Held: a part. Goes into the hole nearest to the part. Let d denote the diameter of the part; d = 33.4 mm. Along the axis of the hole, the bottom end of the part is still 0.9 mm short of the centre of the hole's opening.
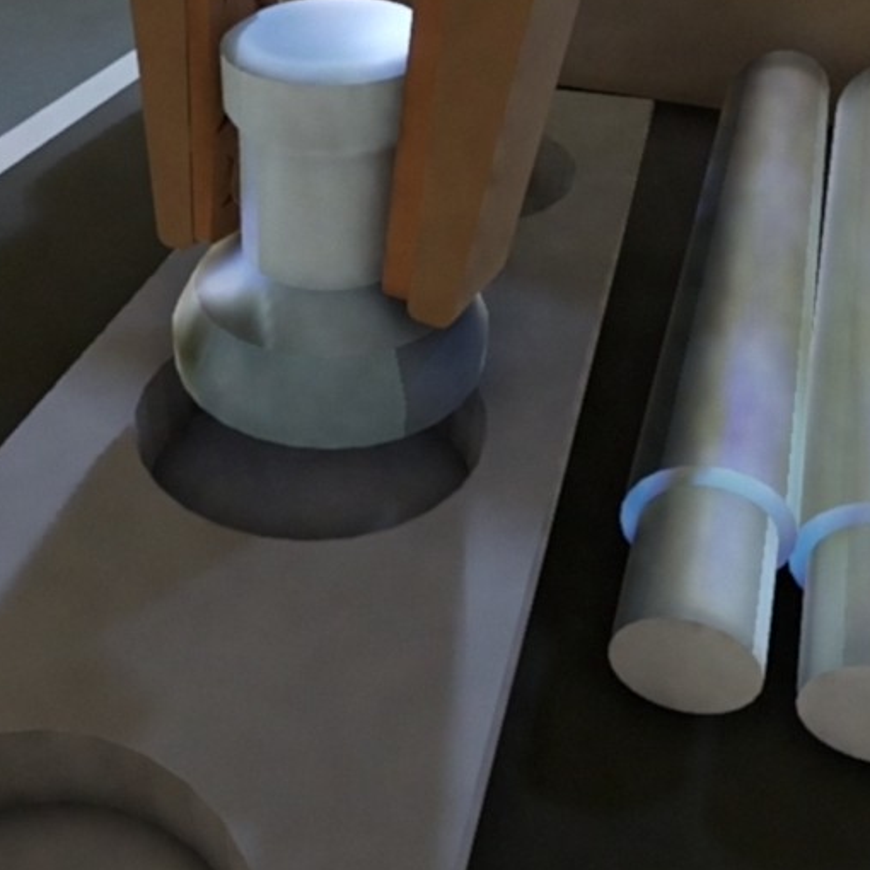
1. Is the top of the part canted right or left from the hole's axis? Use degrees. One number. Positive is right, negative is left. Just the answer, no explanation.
0

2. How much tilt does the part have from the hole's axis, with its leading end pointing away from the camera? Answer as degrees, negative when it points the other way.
+1

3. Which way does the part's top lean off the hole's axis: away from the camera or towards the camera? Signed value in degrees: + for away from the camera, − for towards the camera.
-1

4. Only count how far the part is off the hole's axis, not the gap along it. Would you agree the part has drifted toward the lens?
No

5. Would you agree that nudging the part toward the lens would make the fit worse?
No

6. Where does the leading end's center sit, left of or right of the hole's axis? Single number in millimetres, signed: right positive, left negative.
+2

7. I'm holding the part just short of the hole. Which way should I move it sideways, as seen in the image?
Left.

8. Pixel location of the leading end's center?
(327, 344)

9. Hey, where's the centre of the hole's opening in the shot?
(308, 411)

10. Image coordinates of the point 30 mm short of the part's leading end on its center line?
(330, 74)

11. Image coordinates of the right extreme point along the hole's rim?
(486, 411)

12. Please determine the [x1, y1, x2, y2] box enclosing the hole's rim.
[134, 313, 487, 540]

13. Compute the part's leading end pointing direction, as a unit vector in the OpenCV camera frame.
[0.06, 0.73, 0.68]

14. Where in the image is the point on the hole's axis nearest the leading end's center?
(307, 404)

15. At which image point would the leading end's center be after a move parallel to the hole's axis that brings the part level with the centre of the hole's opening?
(327, 350)

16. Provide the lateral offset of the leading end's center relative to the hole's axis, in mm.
11 mm
